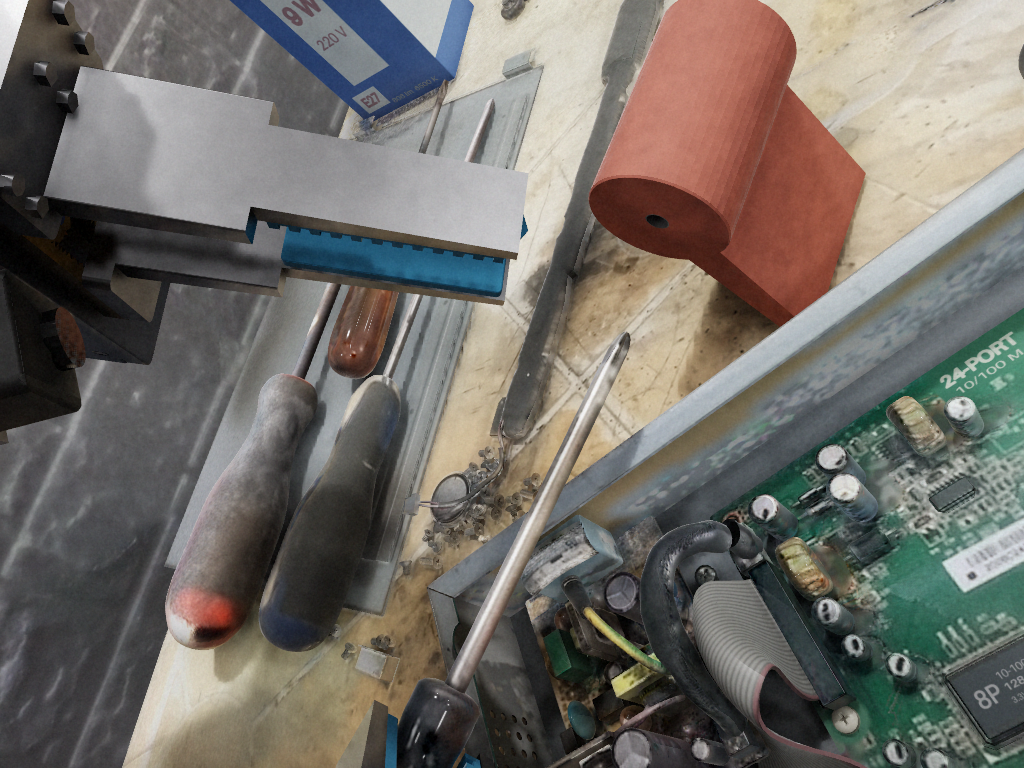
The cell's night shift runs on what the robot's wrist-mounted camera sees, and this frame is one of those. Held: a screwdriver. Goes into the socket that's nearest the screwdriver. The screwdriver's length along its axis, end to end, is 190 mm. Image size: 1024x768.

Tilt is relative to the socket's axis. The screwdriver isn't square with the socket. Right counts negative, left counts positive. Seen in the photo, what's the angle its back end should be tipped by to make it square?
-5°
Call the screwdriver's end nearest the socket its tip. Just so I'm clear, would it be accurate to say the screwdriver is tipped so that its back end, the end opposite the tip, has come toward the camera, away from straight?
Yes
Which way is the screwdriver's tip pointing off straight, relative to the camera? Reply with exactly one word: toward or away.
away
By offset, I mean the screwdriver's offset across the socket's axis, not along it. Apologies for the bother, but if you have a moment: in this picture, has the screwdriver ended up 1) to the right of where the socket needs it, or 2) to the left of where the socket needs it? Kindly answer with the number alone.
1
